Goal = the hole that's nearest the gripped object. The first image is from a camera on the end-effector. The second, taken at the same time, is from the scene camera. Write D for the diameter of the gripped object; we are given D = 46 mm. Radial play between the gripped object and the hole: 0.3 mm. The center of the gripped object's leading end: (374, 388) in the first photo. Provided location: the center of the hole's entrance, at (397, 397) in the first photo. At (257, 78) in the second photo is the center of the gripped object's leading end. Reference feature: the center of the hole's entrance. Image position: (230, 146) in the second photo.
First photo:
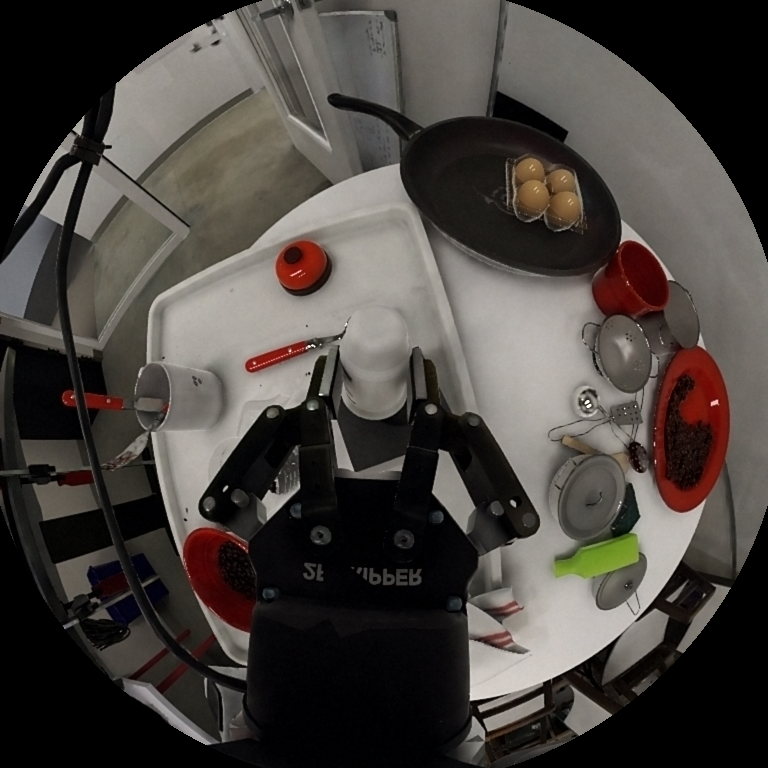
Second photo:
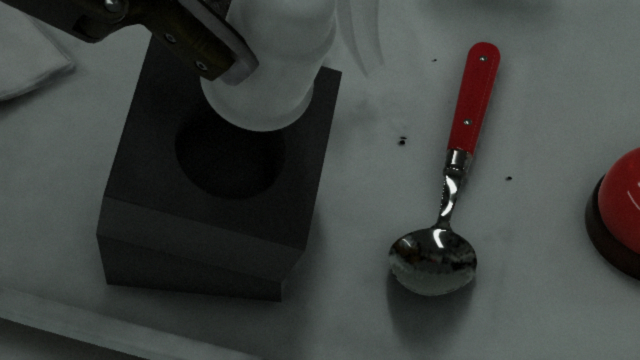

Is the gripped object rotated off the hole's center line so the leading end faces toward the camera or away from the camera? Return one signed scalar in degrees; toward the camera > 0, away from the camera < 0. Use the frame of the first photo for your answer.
0.5
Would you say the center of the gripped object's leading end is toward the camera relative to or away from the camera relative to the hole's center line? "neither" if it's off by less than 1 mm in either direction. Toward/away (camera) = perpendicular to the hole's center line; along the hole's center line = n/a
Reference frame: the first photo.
toward
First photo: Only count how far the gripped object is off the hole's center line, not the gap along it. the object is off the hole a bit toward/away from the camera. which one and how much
toward, 7.1 mm
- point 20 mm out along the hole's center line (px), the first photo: (399, 386)
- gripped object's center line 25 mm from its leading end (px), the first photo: (375, 370)
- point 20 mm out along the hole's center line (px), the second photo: (239, 126)
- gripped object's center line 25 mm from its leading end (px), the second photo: (270, 49)
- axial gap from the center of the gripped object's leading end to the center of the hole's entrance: 27.3 mm
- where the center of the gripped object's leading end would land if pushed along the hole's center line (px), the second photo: (244, 108)
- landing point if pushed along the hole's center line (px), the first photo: (374, 403)
